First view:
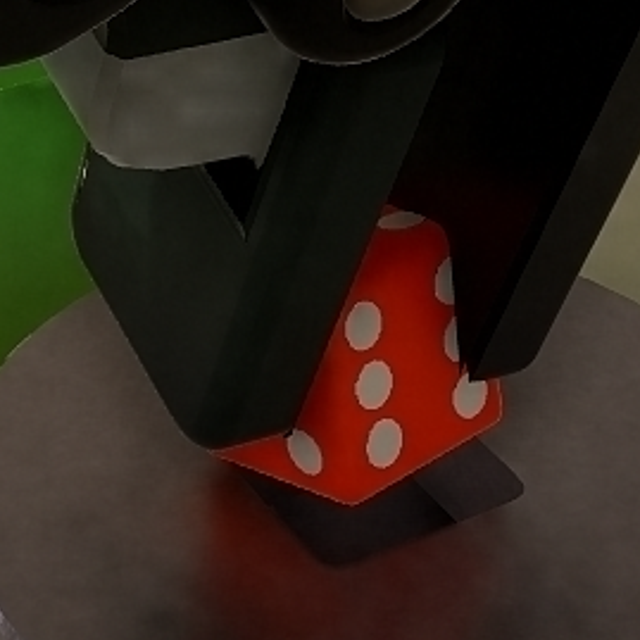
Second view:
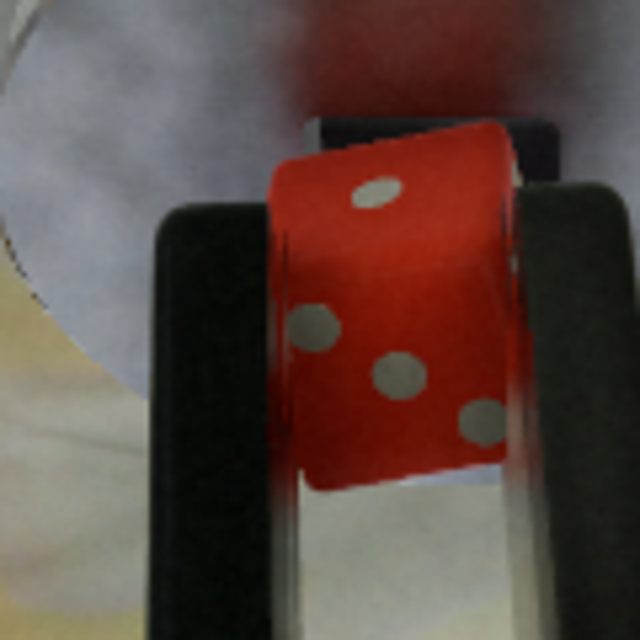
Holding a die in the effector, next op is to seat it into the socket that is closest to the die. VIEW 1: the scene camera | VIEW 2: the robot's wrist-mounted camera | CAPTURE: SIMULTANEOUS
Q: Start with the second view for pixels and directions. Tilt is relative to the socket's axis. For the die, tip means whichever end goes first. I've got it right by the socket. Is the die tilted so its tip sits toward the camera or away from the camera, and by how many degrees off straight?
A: Tip away from the camera, 16°
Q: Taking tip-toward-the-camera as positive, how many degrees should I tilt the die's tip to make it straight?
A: 16 degrees
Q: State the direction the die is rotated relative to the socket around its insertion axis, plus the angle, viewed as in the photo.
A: counterclockwise, 14°
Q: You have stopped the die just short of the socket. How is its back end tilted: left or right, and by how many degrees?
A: Left, 2°
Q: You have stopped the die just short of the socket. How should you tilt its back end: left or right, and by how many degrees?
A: Right, 2°
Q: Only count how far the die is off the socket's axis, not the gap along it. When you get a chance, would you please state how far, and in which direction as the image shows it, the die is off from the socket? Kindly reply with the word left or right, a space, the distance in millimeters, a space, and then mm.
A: left 1.0 mm
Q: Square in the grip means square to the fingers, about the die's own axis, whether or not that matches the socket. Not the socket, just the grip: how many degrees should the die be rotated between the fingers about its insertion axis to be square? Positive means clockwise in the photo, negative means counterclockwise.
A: 13°
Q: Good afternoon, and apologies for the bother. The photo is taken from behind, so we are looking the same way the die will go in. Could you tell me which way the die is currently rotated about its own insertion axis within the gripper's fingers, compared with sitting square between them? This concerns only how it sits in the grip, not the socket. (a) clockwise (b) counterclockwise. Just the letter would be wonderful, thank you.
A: b
